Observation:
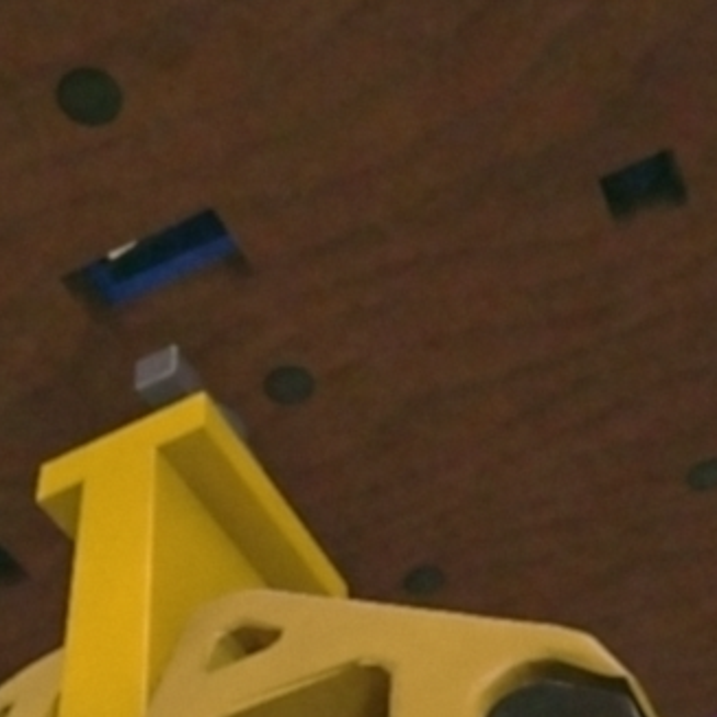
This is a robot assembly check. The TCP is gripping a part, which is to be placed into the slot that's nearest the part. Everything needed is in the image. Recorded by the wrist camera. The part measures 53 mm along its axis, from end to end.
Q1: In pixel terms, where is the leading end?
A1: (201, 415)

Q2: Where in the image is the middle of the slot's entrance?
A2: (157, 275)

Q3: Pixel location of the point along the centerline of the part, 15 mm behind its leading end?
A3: (202, 530)

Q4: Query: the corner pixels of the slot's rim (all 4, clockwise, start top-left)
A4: (59, 278), (212, 208), (254, 272), (107, 338)

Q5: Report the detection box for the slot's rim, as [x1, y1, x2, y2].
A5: [59, 208, 254, 338]

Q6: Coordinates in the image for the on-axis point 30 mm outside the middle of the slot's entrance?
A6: (146, 482)

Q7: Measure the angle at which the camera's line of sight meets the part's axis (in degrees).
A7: 38

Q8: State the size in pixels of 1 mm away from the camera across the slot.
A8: 7.9

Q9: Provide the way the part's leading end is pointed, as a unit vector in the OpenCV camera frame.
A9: [-0.12, -0.60, 0.79]

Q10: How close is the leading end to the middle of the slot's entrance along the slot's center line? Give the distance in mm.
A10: 21.9 mm

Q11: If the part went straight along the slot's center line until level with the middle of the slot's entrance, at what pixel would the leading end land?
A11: (202, 273)

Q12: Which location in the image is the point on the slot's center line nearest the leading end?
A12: (149, 417)

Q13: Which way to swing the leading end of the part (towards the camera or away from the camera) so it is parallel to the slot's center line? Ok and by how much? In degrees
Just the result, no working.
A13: 4 degrees towards
